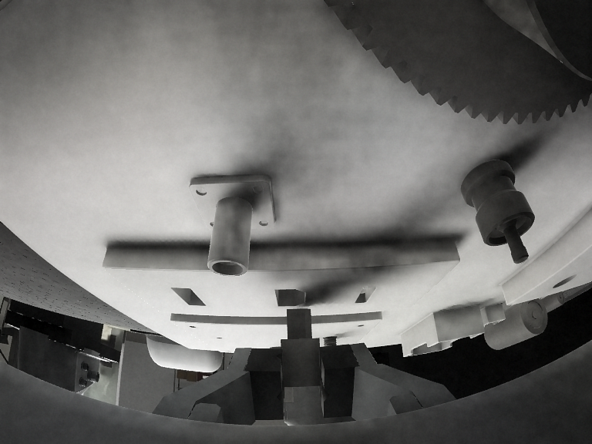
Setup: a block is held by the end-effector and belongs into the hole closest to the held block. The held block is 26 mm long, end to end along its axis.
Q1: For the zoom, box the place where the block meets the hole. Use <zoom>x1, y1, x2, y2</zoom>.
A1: <zoom>200, 260, 370, 430</zoom>
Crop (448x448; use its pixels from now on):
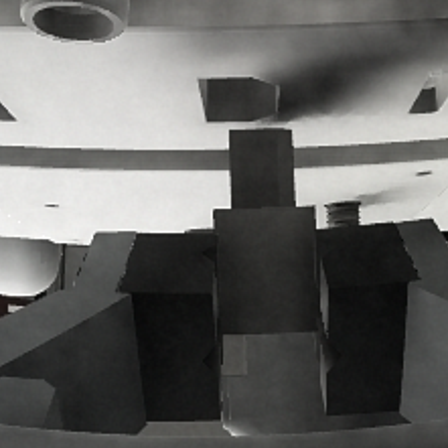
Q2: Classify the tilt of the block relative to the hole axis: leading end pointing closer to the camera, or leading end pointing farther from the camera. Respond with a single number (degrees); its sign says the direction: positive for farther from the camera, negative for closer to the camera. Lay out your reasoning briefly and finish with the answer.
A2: If it were straight, the block would be seen about 74° from end-on
It's seen about 83° from end-on
Its tail end leans 83 - 74 = 9° farther from the camera, so its leading end points closer to the camera
So: -9
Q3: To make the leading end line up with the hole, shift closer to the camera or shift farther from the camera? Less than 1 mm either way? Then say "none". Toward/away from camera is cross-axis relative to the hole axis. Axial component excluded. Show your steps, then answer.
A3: Leading end at (260, 135), hole at (239, 102)
Gap along the axis ≈ 3.8 mm
Pushed straight in, it lands at (259, 110)
Its miss has a component of 7.7 px farther from the camera
Scale that way ≈ 2.28 px/mm
Offset = 7.7 / 2.28 = 3.4 mm
So: closer
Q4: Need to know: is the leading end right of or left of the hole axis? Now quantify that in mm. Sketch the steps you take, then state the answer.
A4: Leading end at (260, 135), hole at (239, 102)
Gap along the axis ≈ 3.8 mm
Pushed straight in, it lands at (259, 110)
Its miss has a component of 19.9 px right
Scale that way ≈ 7.34 px/mm
Offset = 19.9 / 7.34 = 2.7 mm
So: right, 2.7 mm
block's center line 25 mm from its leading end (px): (266, 316)
